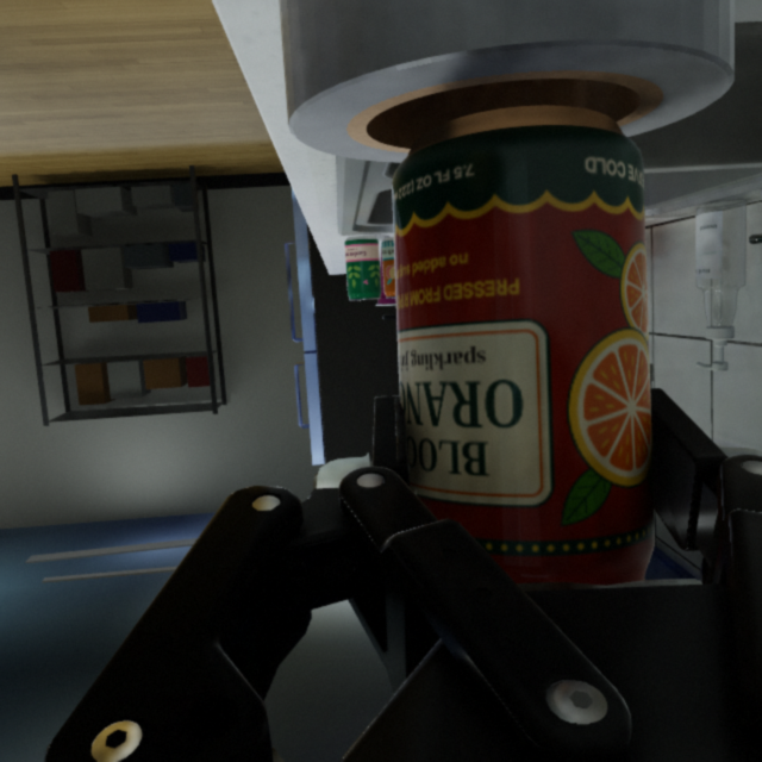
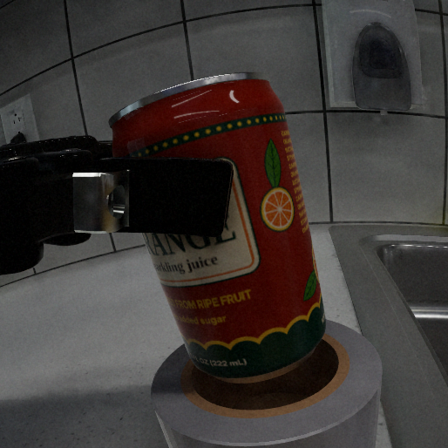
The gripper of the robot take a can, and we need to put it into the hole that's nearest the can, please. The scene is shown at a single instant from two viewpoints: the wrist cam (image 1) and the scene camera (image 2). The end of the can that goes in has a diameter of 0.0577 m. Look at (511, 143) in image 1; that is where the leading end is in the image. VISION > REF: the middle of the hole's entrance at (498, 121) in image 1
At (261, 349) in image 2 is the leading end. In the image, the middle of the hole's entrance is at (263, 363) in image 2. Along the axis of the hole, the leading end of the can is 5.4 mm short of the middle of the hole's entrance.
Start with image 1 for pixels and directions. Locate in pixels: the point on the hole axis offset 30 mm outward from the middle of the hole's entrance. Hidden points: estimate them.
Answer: (503, 250)
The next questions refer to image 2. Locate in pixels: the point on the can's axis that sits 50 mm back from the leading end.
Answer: (228, 237)
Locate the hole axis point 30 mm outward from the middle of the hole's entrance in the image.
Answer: (254, 298)
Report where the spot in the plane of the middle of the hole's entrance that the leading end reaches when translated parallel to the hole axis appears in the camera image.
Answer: (262, 359)
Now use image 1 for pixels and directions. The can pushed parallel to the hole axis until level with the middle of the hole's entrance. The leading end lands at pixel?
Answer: (511, 120)
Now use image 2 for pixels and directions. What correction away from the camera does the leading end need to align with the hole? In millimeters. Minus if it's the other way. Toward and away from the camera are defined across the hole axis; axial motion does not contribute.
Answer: -2.9
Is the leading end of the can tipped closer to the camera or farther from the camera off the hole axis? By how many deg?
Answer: farther, 0.9°
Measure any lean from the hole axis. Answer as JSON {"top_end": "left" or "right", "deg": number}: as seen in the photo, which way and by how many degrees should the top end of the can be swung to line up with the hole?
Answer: {"top_end": "right", "deg": 6.9}
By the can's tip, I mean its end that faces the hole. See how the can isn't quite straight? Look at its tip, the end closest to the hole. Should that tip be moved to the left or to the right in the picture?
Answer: Left
